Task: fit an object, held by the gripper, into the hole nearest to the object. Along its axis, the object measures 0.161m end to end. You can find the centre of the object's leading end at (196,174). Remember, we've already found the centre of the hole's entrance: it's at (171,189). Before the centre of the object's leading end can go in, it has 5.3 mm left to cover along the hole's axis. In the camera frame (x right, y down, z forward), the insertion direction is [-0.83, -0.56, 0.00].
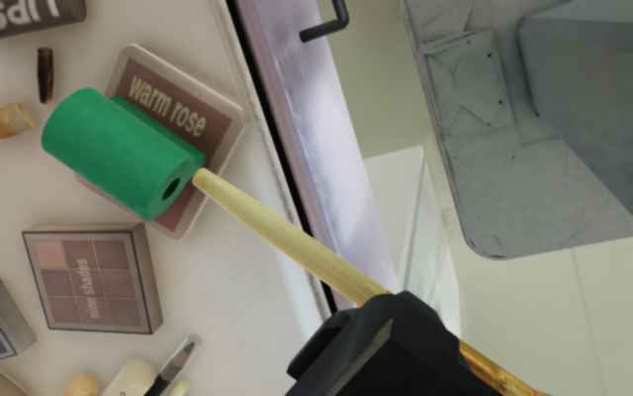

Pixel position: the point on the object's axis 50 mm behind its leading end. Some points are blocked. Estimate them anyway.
(310,251)

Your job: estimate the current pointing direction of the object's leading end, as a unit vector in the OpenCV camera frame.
[-0.83, -0.56, 0.00]

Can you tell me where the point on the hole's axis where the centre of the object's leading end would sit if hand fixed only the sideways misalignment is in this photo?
(183,197)

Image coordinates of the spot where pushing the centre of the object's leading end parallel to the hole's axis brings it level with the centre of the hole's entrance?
(184,166)

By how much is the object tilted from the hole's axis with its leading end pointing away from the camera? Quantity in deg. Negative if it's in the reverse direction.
0

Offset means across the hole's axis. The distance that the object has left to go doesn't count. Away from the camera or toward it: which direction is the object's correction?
Away from the camera.

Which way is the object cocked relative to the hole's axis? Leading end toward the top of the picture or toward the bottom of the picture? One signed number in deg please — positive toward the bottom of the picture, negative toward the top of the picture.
0
